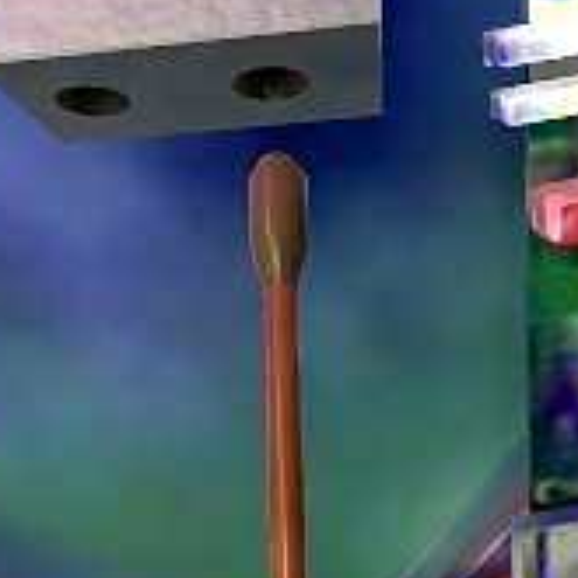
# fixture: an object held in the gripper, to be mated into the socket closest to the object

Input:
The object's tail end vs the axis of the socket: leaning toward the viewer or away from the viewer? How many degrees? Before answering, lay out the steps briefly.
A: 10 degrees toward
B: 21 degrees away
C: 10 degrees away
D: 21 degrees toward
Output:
If it were straight, the object would be seen about 72° from end-on
It's seen about 62° from end-on
Its tail end leans 72 - 62 = 10° toward the viewer, so its leading end points away from the viewer
=> A

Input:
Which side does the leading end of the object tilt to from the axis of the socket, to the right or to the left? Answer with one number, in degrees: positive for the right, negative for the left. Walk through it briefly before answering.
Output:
Leading end at [277, 160]
50 mm back along its center line: [286, 487]
If it were straight, that would be at [291, 487]
The difference has a component of 4.8 px to the left
At about 6.65 px/mm, that's 4.8 / 6.65 = 0.7 mm
Its tail end leans asin(0.7 / 50) = 1° that way, so its leading end points to the right
=> +1

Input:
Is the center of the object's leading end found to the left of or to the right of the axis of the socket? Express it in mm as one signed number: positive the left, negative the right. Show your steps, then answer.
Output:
Leading end at [277, 160], socket at [270, 84]
Gap along the axis ≈ 12.4 mm
Pushed straight in, it lands at [274, 77]
Its miss has a component of 3.8 px to the right
Scale that way ≈ 6.52 px/mm
Offset = 3.8 / 6.52 = 0.6 mm
=> -0.6
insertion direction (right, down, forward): [-0.04, -1.00, -0.05]
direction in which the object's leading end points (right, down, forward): [-0.03, -0.99, 0.12]
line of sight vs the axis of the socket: 67 degrees
